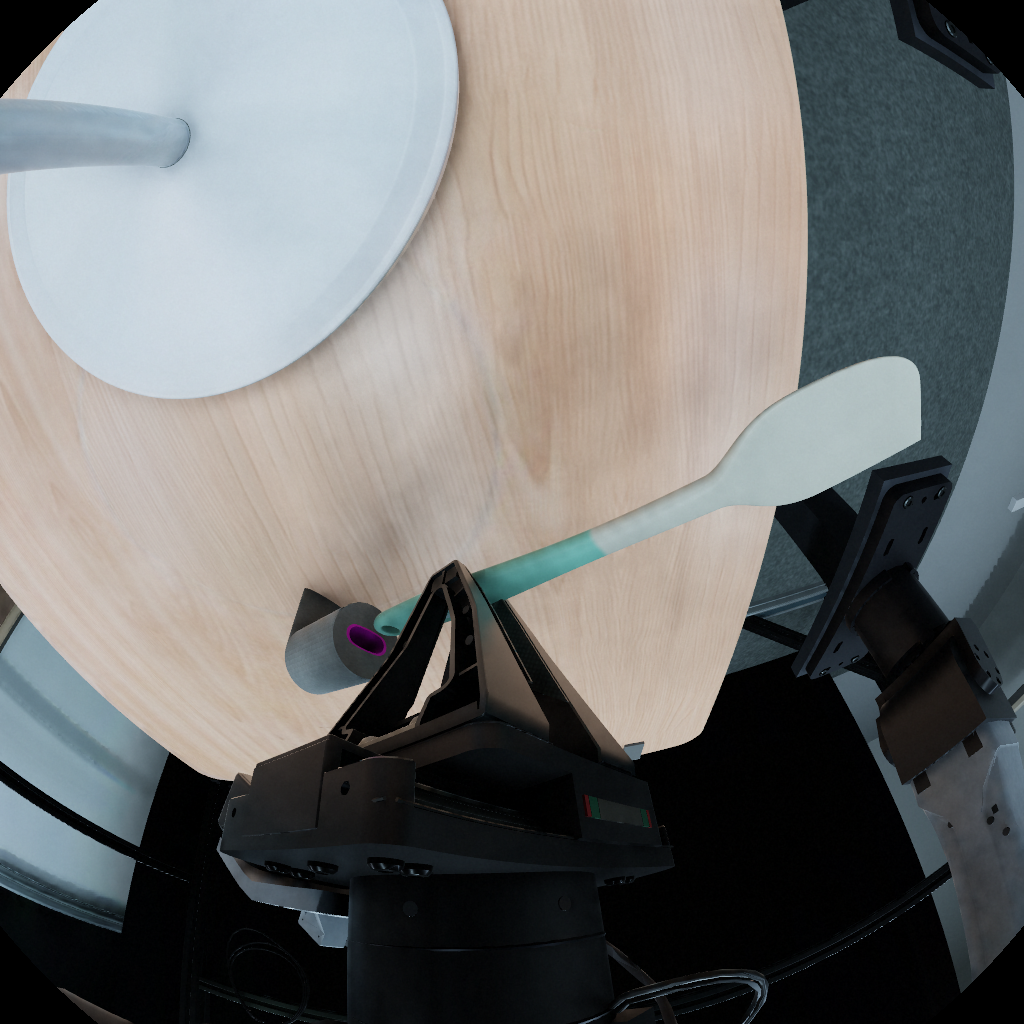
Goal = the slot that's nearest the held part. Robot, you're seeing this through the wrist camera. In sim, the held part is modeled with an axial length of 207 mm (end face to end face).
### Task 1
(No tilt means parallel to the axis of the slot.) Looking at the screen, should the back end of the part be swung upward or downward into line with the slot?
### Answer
upward
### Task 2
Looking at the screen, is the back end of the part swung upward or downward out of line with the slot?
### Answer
downward
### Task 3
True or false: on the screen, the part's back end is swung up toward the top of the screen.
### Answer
False
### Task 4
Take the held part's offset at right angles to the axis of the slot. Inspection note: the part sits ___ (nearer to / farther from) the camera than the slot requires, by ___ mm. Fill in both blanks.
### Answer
Farther from, 2.6 mm
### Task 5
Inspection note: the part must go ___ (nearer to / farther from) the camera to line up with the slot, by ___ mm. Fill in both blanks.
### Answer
Nearer to, 2.6 mm
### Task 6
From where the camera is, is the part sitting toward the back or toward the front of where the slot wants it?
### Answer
back
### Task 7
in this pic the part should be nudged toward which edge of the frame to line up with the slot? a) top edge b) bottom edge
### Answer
b
